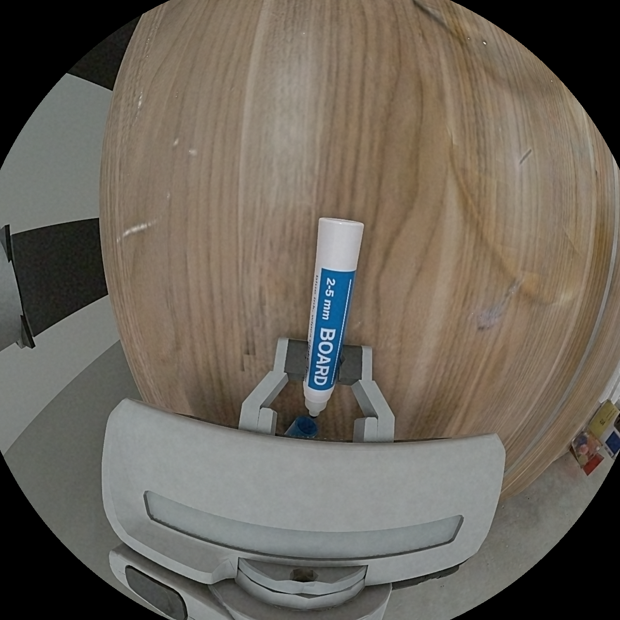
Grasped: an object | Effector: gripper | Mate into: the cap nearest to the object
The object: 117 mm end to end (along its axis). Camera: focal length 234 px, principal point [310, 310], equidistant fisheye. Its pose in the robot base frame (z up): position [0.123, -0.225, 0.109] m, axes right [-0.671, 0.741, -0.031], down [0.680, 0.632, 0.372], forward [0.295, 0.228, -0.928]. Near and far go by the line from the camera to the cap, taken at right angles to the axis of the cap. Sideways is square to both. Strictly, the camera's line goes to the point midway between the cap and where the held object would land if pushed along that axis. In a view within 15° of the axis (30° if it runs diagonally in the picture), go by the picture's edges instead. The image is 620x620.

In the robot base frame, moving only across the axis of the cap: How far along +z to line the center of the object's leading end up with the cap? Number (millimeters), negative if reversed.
-2
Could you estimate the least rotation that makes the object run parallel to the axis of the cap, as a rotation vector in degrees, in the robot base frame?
[1, -4, -22]
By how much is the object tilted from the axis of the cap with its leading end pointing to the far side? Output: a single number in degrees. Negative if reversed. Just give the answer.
14
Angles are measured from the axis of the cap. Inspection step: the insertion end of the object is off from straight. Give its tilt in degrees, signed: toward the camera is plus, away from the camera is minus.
-14°
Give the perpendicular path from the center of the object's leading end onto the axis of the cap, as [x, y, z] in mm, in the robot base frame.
[-0.2, 0.8, -1.7]
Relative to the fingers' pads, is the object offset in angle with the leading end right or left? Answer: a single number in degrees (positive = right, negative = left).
0
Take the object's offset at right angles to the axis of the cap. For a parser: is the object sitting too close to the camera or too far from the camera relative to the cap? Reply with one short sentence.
It is too close to the camera.
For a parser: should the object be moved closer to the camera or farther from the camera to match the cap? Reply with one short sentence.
It should be moved farther from the camera.
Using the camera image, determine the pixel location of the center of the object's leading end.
[313, 418]
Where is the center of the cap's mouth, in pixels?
[306, 425]
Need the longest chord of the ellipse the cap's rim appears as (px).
21
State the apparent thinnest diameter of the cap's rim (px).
14
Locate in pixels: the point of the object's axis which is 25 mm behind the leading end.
[317, 392]
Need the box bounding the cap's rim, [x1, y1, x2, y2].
[297, 417, 316, 434]
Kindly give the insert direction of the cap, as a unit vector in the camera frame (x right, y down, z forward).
[-0.46, 0.82, 0.34]
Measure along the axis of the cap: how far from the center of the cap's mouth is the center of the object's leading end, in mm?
11 mm
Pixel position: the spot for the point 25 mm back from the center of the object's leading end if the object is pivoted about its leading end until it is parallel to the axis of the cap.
[333, 393]
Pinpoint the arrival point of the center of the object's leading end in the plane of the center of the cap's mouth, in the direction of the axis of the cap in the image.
[305, 427]
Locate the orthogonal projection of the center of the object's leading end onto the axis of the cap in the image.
[314, 417]
